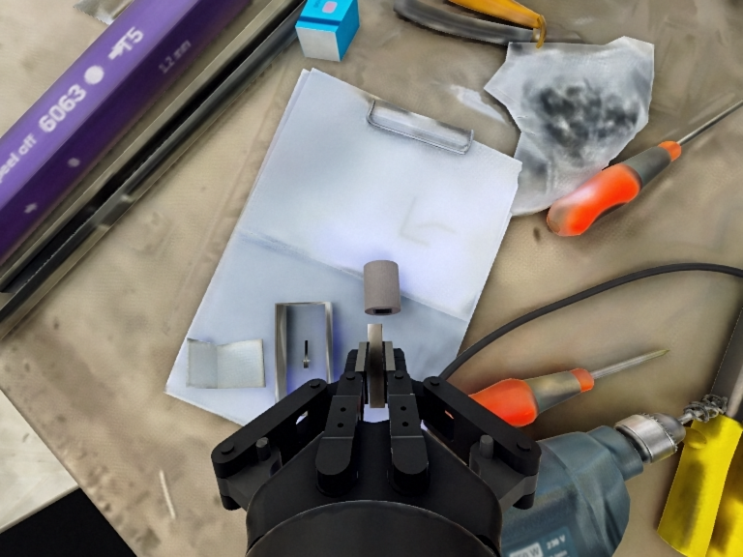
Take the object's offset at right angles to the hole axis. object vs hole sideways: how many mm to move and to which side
5.8 mm, right
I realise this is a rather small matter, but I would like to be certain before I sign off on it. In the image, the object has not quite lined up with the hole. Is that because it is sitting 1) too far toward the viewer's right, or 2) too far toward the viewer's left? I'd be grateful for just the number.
2
